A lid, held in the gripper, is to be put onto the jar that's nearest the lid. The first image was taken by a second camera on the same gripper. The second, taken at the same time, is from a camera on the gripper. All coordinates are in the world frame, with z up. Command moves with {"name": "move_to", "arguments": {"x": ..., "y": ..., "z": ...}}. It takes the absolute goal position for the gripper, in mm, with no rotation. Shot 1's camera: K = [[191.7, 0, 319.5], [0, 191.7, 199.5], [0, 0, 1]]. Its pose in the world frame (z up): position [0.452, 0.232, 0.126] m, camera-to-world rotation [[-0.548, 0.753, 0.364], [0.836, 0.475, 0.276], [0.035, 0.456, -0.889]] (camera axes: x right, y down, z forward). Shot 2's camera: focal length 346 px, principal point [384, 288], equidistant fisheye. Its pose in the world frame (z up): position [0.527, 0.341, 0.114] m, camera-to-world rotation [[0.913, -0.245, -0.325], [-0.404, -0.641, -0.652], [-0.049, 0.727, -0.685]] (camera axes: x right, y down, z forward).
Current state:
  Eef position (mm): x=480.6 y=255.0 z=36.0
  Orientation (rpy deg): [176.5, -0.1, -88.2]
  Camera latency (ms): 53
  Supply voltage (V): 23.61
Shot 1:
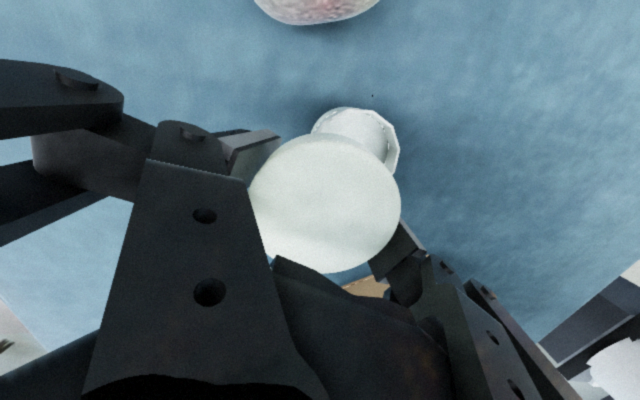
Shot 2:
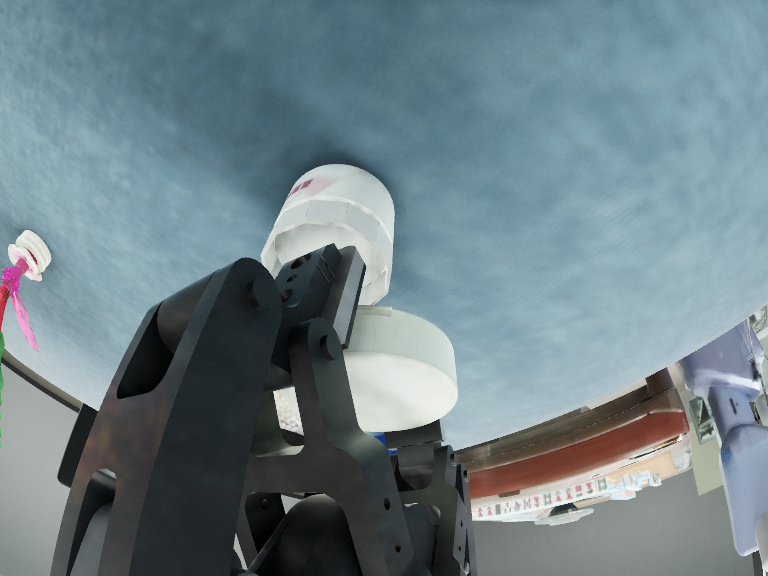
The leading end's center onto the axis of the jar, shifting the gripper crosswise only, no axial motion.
{"name": "move_to", "arguments": {"x": 463.6, "y": 267.0, "z": 36.0}}
